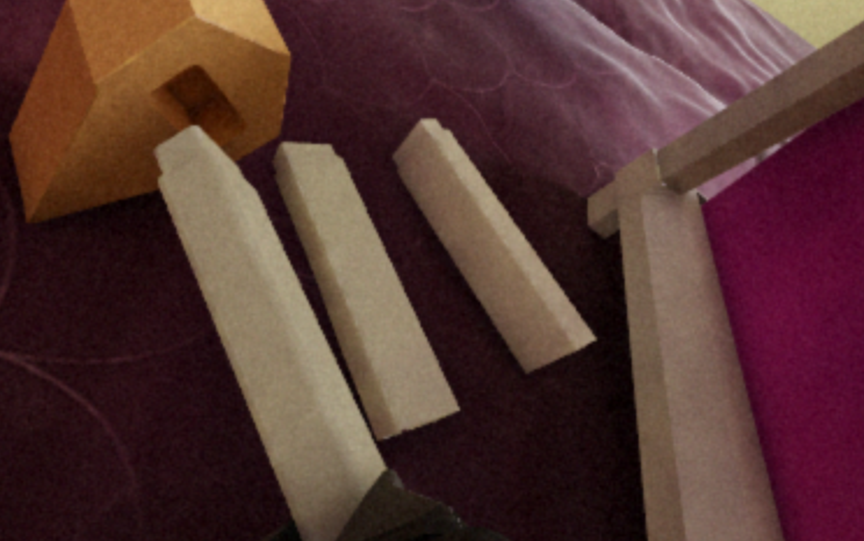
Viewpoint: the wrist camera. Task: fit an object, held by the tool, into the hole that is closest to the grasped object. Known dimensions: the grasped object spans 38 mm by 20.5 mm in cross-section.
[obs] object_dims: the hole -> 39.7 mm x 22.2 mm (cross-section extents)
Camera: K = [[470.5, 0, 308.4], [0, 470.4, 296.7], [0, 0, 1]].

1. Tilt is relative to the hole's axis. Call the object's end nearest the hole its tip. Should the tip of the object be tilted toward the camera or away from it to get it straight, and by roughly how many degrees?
Away from the camera, 4°

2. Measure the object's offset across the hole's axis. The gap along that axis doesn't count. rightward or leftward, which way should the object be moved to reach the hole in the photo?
rightward

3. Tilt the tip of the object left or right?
Right

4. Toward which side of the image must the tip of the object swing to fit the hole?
Right

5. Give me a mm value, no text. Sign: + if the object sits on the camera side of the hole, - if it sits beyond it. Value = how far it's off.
6.6

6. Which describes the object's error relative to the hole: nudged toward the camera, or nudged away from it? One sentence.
It's nudged toward the camera.

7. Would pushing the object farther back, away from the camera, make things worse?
No
